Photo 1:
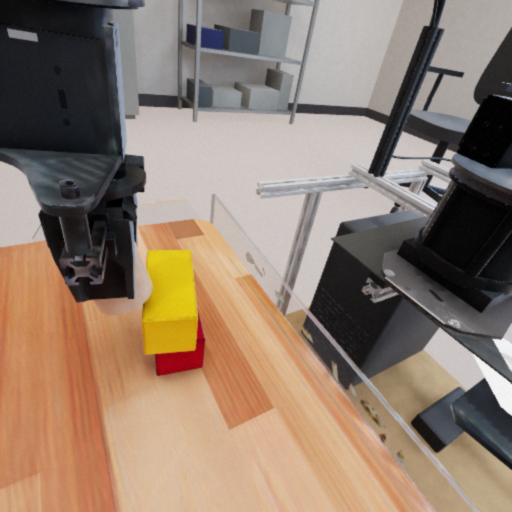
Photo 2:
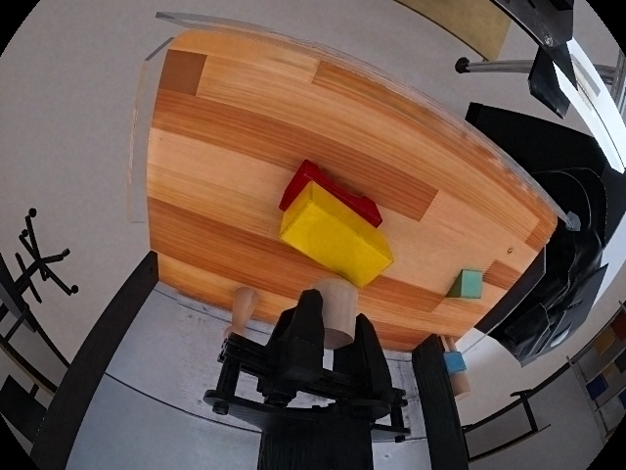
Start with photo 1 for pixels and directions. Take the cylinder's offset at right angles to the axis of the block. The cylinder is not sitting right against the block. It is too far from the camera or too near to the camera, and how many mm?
Too near to the camera, by 13.2 mm.

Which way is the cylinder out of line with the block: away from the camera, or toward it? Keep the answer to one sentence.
It is out of line toward the camera.

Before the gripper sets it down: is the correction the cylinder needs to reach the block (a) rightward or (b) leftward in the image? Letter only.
a

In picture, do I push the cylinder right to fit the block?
Yes

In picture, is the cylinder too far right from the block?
No

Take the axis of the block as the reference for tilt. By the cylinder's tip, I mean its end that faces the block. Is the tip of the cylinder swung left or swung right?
It's swung right.

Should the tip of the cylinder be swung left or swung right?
It should be swung left.

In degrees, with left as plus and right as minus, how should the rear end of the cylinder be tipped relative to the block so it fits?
-13.5°
